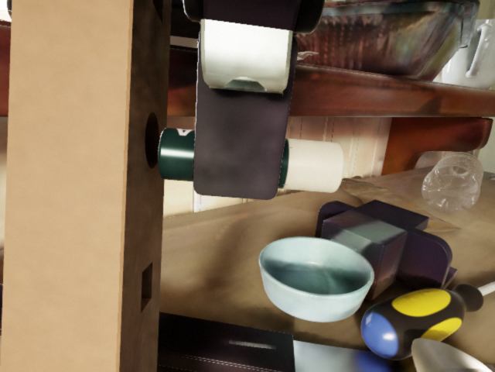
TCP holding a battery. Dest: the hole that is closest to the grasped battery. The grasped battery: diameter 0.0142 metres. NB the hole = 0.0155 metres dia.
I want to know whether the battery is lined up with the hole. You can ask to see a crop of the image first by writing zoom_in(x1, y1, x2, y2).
zoom_in(120, 40, 350, 270)
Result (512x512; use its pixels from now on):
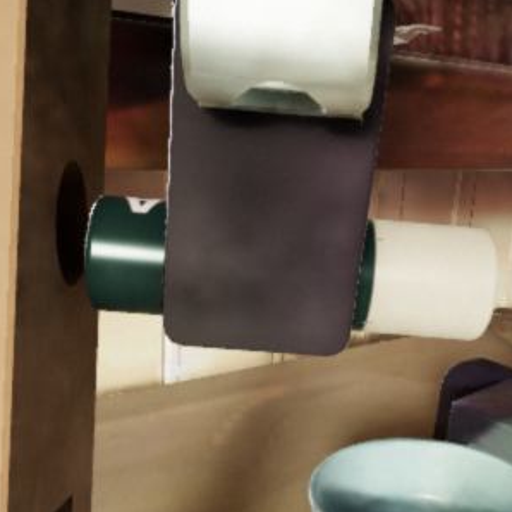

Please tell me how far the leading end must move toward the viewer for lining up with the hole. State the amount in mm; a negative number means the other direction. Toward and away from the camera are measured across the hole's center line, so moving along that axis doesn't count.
-1.5

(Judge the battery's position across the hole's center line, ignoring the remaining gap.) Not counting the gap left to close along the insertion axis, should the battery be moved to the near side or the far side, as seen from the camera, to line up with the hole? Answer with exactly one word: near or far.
far

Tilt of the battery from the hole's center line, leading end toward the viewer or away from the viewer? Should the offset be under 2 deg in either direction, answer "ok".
ok

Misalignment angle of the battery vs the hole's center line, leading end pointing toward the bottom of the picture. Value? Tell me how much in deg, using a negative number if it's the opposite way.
-2

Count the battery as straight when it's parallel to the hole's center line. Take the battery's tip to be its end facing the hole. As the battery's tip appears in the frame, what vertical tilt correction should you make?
Tip tilted down
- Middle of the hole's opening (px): (73, 224)
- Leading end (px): (92, 252)
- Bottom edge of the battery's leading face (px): (89, 309)
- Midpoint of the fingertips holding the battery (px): (261, 309)
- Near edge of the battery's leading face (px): (78, 252)
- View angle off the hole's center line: 76 deg
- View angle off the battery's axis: 78 deg
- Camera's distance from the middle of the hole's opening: 9.2 cm
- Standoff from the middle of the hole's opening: 2.8 mm
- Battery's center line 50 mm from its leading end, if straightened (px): (489, 271)
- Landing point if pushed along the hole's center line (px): (69, 251)
